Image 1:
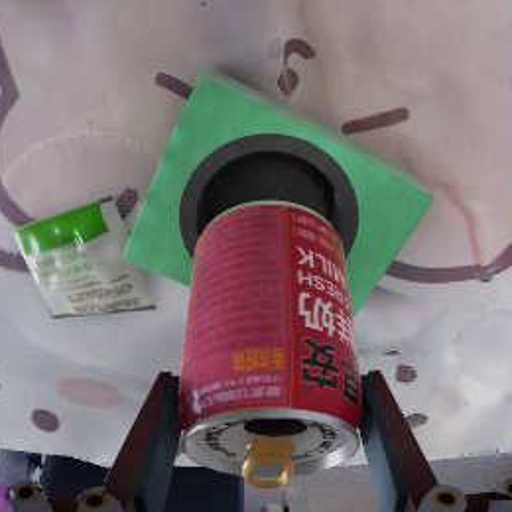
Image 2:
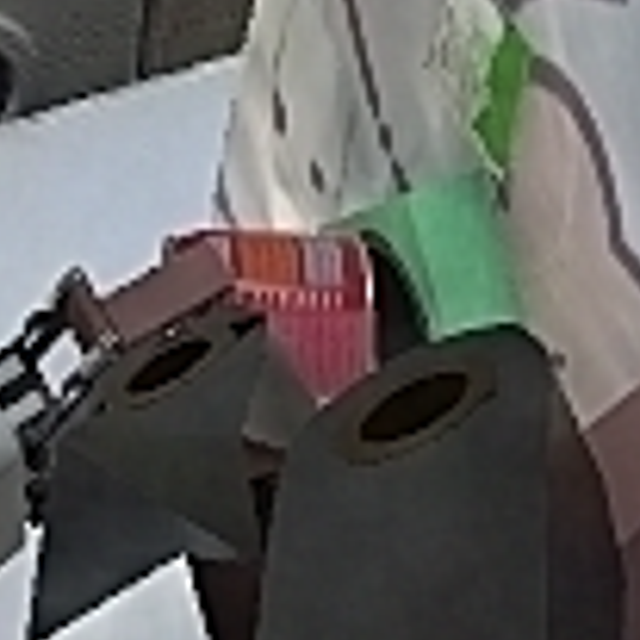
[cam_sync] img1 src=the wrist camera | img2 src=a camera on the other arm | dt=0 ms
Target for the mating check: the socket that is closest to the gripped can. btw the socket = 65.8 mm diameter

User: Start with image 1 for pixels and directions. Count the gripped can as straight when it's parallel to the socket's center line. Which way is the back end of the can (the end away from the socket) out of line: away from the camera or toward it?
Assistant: Away from the camera
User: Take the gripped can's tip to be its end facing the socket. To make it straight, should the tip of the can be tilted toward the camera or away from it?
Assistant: The tip should be tilted 20° away from the camera.
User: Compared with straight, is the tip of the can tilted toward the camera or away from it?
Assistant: The tip is tilted 20° toward the camera.
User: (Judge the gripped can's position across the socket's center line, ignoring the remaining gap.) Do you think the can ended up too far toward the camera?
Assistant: No
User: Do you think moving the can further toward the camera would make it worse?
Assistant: No
